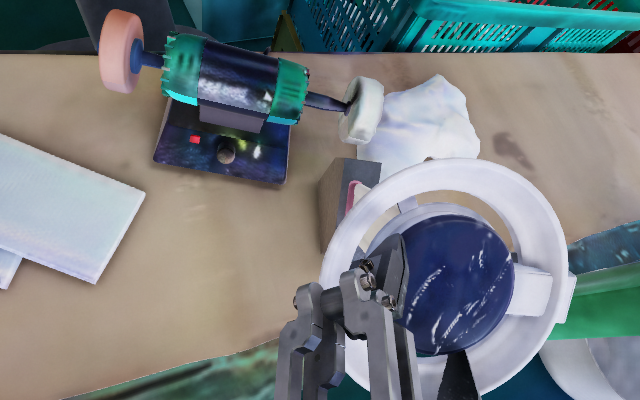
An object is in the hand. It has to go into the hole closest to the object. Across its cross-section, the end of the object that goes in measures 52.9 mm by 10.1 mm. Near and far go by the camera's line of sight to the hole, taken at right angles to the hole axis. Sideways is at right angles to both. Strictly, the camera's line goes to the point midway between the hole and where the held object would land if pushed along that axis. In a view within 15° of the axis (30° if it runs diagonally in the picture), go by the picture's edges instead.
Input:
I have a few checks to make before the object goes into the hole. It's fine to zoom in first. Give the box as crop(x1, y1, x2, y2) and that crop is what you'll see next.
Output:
crop(310, 120, 510, 320)
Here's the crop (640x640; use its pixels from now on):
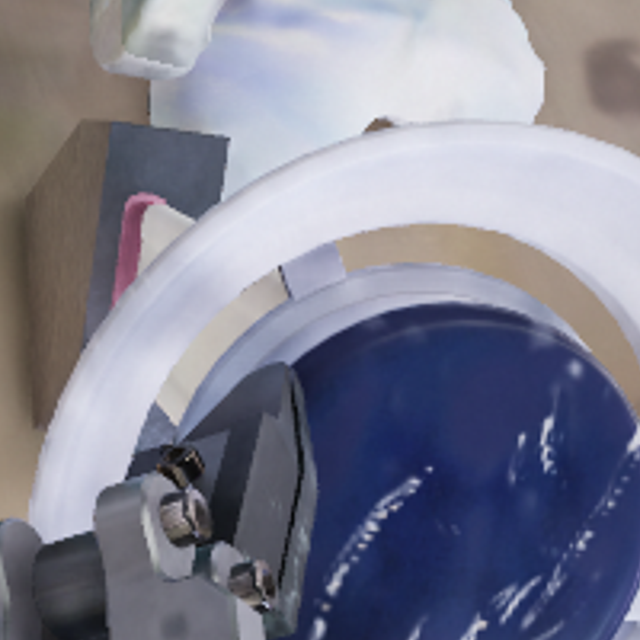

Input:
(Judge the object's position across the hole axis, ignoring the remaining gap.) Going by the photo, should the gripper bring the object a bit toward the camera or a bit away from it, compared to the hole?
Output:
A bit away from the camera, 2 mm.

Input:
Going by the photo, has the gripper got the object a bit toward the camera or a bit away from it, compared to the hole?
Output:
A bit toward the camera, 2 mm.

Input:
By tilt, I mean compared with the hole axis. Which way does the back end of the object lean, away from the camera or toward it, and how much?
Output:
Toward the camera, 5 degrees.

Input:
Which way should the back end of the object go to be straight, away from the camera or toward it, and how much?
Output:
Away from the camera, 5 degrees.

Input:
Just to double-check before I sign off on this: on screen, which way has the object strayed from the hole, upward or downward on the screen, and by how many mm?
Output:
Upward, 2 mm

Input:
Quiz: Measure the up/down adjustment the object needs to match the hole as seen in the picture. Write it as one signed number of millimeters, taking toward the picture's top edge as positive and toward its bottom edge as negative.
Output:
-2 mm

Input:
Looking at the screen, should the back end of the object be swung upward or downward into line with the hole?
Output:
upward

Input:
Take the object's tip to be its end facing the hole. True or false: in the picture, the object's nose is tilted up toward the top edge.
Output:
True
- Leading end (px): (147, 285)
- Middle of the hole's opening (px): (135, 286)
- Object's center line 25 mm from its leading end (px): (167, 302)
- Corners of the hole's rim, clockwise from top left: (127, 199), (166, 204), (143, 370), (105, 367)
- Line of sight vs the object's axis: 18°
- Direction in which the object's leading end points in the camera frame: [-0.14, -0.18, 0.97]

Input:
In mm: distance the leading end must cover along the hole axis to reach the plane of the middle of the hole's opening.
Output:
Unclear from this far: roughly 0 to 25 mm. A closer look would settle it.
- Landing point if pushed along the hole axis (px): (133, 279)
